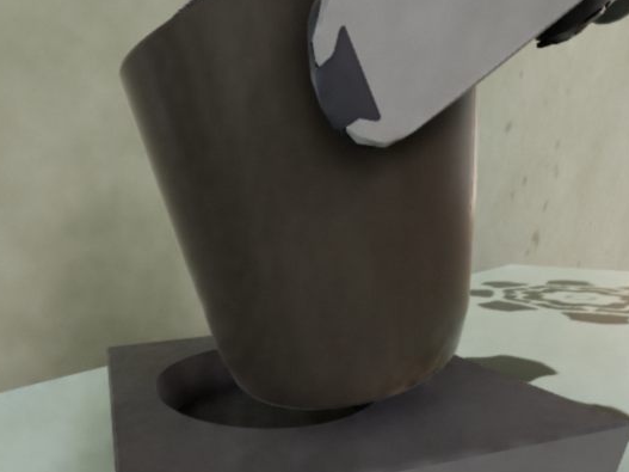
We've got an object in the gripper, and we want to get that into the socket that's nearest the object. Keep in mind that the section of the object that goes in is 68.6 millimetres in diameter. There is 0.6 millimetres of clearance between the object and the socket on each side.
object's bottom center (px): (337, 350)
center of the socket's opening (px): (264, 376)
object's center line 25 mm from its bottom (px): (323, 269)
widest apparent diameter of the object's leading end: 226 px
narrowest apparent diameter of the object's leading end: 100 px
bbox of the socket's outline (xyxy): [155, 344, 381, 428]
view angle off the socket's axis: 68.8 degrees
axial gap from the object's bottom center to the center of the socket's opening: 9.2 mm
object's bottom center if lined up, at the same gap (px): (264, 349)
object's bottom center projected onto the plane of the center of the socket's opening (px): (335, 379)
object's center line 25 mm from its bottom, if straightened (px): (343, 264)
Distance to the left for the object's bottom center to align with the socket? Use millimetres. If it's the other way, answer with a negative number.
21.7
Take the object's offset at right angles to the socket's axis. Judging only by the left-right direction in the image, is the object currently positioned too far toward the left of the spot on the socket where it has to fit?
No
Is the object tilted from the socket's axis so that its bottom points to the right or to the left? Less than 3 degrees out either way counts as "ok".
right
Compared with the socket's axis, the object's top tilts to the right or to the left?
left
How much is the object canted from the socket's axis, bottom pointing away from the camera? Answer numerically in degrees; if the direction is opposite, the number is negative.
8.7
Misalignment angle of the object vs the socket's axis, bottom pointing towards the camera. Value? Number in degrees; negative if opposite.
-8.7
